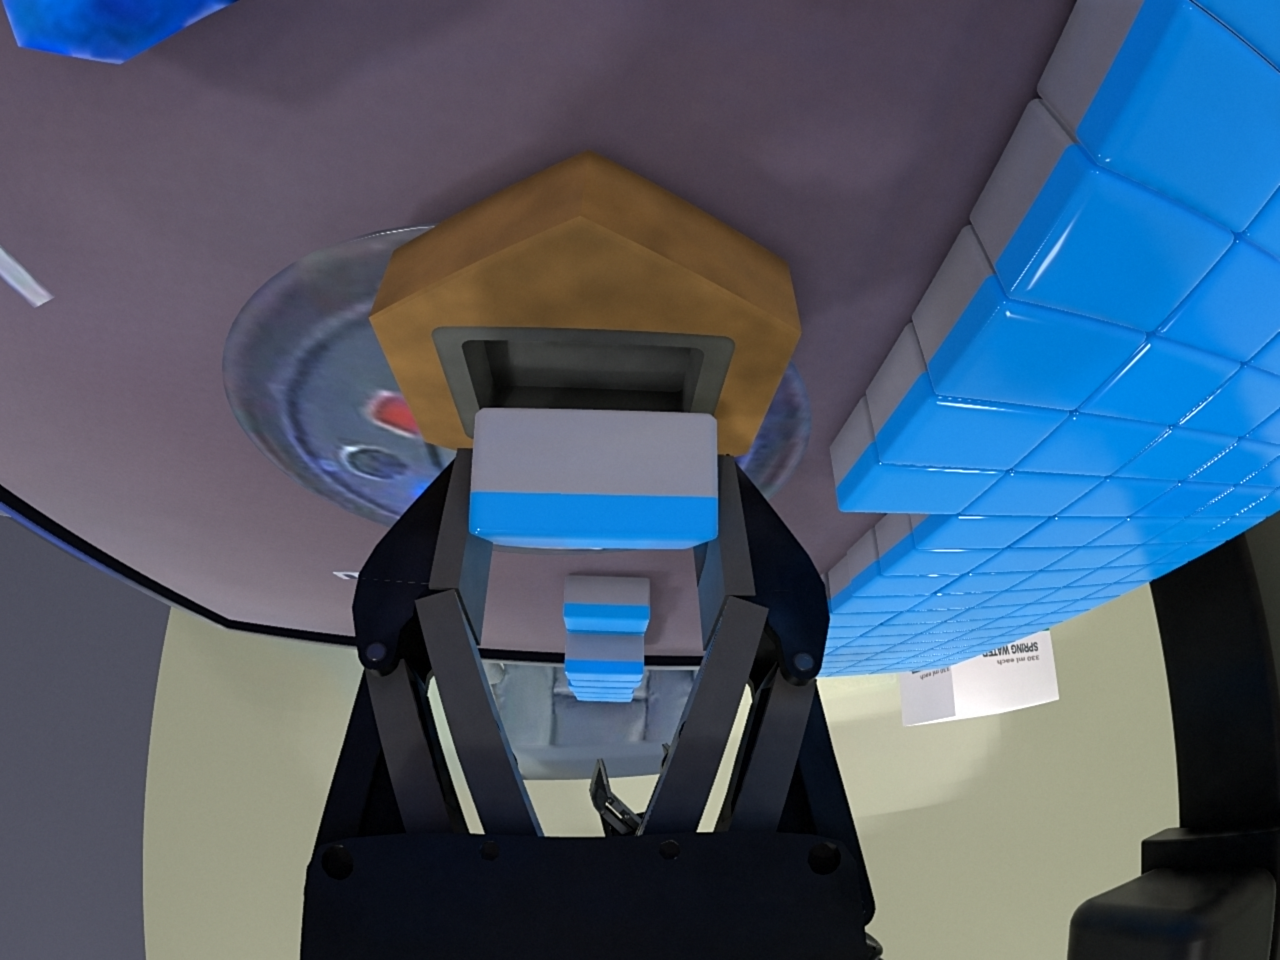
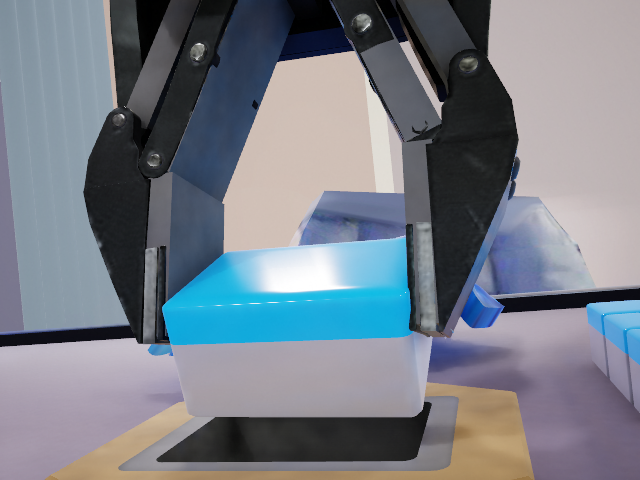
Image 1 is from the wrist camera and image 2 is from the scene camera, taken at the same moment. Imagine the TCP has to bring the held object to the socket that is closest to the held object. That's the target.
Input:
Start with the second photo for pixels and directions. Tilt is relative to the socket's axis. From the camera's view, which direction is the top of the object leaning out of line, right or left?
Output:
Left
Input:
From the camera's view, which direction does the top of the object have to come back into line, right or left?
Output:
Right
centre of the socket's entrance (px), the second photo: (304, 429)
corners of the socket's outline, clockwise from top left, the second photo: (150, 462), (229, 407), (432, 401), (415, 461)
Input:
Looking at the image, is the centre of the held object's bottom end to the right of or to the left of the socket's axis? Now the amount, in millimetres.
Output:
4.3 mm right
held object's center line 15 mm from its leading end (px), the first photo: (594, 493)
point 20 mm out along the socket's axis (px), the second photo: (295, 342)
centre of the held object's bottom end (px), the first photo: (596, 430)
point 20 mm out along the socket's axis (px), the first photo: (577, 464)
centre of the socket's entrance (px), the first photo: (582, 394)
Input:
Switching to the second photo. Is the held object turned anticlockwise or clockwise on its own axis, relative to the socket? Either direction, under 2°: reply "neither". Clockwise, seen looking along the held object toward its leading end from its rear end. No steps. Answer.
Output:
neither
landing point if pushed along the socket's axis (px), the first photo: (598, 389)
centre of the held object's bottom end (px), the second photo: (317, 375)
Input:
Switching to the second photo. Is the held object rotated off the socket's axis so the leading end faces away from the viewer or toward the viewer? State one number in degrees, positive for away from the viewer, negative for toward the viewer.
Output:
16
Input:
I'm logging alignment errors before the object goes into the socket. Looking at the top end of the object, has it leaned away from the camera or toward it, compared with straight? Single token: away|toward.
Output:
toward
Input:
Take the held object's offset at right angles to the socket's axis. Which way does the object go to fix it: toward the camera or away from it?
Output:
Toward the camera, 1.1 mm.
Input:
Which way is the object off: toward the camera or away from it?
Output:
Away from the camera, 1.1 mm.
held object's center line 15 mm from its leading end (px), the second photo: (307, 316)
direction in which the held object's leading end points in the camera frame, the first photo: [0.01, -0.99, 0.17]
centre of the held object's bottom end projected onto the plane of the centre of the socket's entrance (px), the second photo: (323, 425)
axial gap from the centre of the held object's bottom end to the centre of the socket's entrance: 11.8 mm
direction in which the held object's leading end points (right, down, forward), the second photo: [0.15, 0.95, 0.27]
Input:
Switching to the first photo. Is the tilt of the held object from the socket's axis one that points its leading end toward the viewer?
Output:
yes
